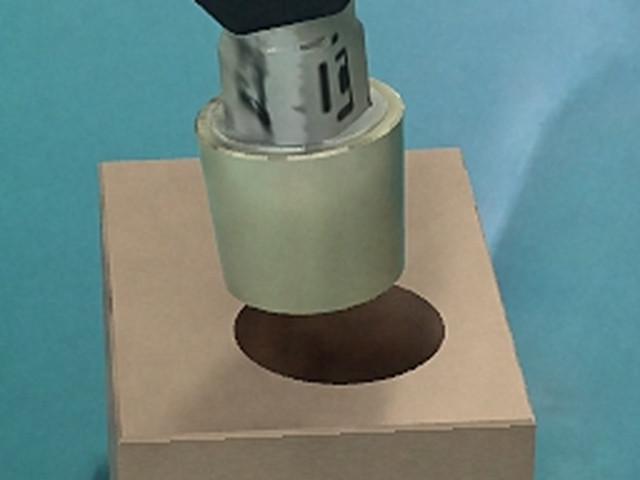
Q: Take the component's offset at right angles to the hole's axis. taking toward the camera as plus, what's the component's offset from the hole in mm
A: +5 mm

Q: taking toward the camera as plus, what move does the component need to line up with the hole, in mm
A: -5 mm

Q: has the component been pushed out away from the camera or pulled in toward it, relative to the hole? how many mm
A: pulled in toward the camera, 5 mm

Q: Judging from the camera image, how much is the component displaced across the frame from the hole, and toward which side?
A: 3 mm toward the left

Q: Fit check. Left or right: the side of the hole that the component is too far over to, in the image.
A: Left

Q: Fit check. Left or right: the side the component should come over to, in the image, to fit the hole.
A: Right

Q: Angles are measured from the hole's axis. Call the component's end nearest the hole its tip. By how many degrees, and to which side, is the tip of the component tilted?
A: 5° to the right

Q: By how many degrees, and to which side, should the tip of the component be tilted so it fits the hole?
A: 5° to the left

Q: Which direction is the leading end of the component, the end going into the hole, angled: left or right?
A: right

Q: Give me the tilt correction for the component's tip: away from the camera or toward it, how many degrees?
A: Away from the camera, 3°

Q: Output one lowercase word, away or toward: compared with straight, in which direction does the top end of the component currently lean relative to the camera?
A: away

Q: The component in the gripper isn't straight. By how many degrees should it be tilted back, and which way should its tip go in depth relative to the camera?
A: 3°, tip away from the camera
